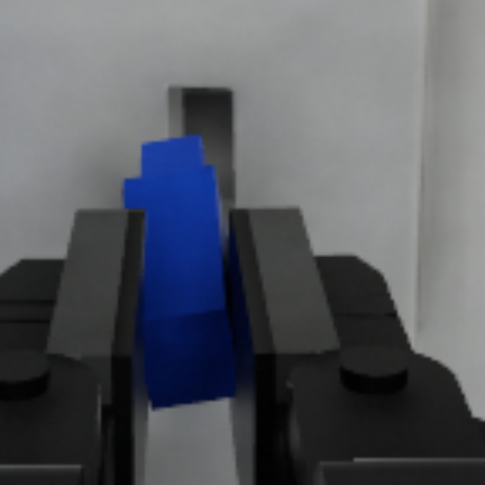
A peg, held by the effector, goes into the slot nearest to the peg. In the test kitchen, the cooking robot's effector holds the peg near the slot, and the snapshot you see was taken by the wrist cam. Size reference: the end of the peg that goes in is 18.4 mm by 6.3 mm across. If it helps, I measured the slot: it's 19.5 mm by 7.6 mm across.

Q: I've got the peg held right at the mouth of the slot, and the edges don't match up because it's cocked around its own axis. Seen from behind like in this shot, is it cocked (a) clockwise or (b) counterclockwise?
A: b

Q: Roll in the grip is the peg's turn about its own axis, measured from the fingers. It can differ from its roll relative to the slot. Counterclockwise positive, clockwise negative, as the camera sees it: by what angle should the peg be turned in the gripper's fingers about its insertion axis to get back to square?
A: -10°

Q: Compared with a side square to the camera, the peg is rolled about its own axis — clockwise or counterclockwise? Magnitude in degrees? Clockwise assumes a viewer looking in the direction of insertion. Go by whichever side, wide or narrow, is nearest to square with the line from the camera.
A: 9° counterclockwise

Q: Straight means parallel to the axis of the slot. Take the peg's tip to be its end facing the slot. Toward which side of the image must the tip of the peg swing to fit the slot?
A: Right

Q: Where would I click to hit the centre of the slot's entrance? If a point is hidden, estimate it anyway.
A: [201, 166]

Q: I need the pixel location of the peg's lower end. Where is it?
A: [185, 214]

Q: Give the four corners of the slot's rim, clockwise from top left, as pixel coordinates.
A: [166, 86], [233, 89], [235, 243], [170, 239]

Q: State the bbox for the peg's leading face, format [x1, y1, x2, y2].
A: [141, 134, 228, 291]

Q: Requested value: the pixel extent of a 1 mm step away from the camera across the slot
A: 7.8

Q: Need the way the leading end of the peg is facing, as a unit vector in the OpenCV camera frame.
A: [-0.03, -0.37, 0.93]

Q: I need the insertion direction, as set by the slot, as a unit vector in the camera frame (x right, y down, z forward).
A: [0.14, -0.35, 0.92]

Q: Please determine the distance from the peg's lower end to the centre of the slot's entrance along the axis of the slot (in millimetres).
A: 11.6

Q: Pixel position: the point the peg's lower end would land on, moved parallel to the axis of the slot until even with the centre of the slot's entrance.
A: [202, 164]
